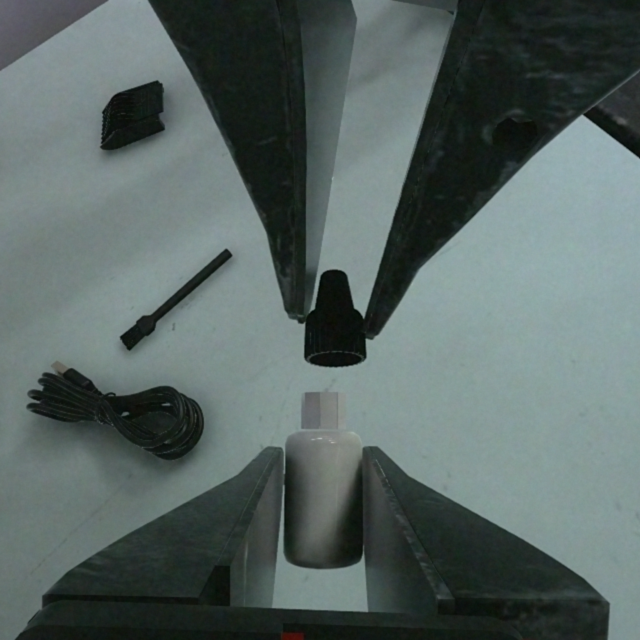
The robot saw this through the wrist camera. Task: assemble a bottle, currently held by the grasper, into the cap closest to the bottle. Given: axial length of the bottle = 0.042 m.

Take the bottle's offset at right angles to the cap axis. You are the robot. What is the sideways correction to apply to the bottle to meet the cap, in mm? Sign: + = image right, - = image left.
+3 mm
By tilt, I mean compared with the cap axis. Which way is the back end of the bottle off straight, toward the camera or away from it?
Away from the camera, by 8°.
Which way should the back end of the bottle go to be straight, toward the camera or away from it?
Toward the camera, by 8°.
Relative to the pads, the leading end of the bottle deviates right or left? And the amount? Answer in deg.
1° left
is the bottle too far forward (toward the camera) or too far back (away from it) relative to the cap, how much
too far back, 9 mm
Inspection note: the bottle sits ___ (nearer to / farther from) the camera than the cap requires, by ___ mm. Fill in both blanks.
Farther from, 9 mm
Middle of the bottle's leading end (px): (323, 393)
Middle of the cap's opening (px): (335, 359)
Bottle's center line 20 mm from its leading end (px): (323, 471)
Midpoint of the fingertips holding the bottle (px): (323, 499)
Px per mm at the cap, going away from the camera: 1.1
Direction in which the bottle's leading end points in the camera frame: [0.00, -0.98, 0.21]
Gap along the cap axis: 7 mm
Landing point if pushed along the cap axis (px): (323, 369)
